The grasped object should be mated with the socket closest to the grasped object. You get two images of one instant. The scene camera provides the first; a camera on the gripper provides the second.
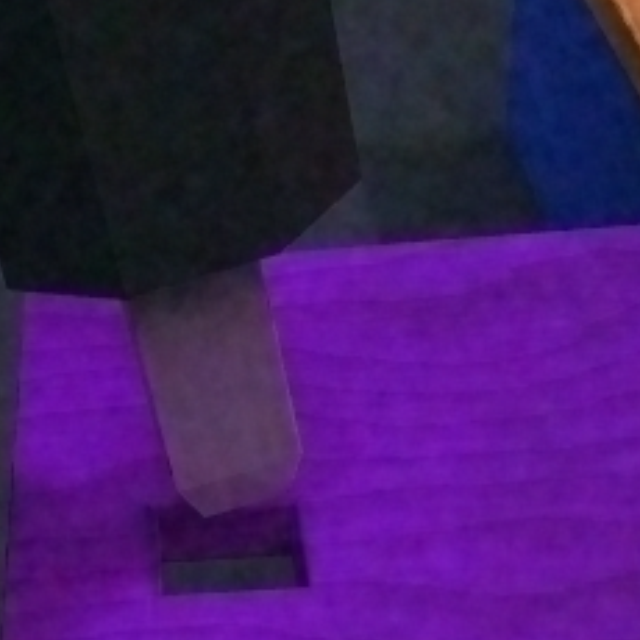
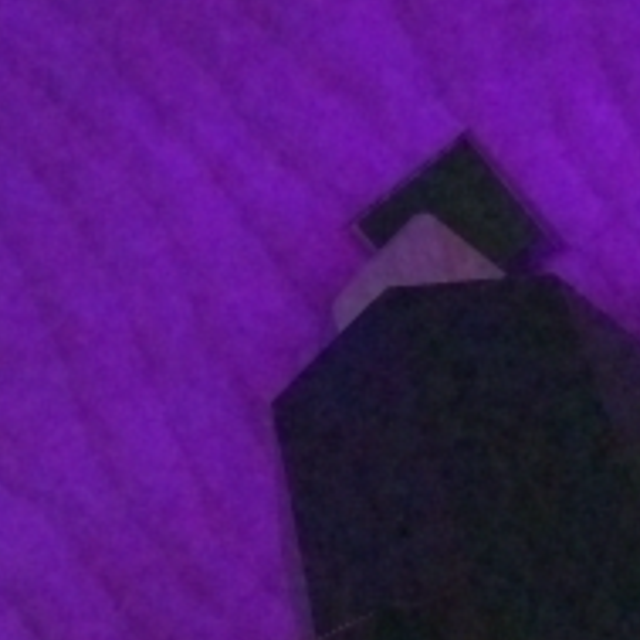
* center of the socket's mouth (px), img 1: (228, 542)
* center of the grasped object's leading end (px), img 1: (237, 486)
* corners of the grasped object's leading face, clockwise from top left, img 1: (179, 477), (275, 448), (298, 495), (198, 525)
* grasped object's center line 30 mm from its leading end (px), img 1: (152, 135)
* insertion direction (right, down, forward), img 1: [0.11, 0.77, 0.63]
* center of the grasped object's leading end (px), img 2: (420, 271)
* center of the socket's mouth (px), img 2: (453, 242)
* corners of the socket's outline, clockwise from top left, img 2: (341, 232), (467, 134), (563, 252), (439, 347)
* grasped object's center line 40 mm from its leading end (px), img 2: (514, 592)
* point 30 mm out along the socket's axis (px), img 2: (501, 390)
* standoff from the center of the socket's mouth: 3.5 mm
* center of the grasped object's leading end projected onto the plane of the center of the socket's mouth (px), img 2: (415, 255)
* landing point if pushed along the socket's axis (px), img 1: (238, 521)
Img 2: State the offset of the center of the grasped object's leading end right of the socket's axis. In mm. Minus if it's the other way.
-2.9
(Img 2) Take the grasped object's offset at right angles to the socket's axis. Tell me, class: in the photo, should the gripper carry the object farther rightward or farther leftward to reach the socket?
It should carry it farther rightward.
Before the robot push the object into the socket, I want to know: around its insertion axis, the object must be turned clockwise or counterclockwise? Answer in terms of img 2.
Clockwise
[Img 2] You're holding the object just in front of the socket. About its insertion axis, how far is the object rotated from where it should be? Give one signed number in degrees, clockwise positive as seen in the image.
-9°
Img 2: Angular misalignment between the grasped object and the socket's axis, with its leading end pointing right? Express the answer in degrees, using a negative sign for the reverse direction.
0
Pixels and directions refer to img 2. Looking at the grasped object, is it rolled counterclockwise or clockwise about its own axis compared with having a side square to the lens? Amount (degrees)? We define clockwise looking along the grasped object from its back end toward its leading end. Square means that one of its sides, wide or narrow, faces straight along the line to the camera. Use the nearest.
counterclockwise, 32°
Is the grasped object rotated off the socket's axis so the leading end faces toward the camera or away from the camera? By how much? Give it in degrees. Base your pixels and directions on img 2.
toward, 11°
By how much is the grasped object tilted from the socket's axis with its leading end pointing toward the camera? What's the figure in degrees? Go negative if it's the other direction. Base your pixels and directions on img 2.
11
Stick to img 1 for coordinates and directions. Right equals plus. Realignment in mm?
-0.9 mm
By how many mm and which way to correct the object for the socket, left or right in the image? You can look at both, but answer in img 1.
0.9 mm left
